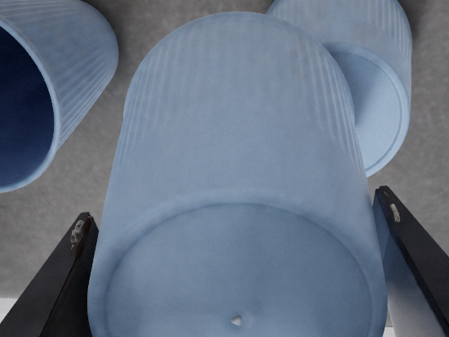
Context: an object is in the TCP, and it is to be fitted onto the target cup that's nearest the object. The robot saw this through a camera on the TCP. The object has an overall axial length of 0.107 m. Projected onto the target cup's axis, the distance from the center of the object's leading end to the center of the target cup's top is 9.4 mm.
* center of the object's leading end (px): (238, 129)
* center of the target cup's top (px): (331, 119)
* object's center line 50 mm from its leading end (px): (238, 189)
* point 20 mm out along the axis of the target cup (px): (331, 139)
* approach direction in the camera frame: [0.16, -0.44, 0.88]
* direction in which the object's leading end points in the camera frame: [0.01, -0.43, 0.90]
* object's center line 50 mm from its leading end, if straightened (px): (211, 192)
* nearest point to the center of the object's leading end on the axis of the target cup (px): (331, 128)
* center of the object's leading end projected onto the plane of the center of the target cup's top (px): (242, 121)
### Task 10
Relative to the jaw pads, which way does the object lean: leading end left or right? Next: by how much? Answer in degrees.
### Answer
right, 1°
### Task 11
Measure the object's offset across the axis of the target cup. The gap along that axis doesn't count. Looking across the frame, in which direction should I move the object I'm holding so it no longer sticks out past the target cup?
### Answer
To the right.
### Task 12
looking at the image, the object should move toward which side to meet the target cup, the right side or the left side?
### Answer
the right side
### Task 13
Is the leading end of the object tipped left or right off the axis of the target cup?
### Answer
left
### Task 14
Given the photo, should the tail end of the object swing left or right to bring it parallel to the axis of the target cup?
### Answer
left
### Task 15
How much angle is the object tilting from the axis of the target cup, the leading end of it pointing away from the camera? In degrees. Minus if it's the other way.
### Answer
+3
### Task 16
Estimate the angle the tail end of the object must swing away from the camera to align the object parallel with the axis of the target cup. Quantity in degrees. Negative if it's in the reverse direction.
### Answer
+3
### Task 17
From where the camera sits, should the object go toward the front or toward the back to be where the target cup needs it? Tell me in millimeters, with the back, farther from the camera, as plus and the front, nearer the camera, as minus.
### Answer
-8.2 mm
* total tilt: 9°
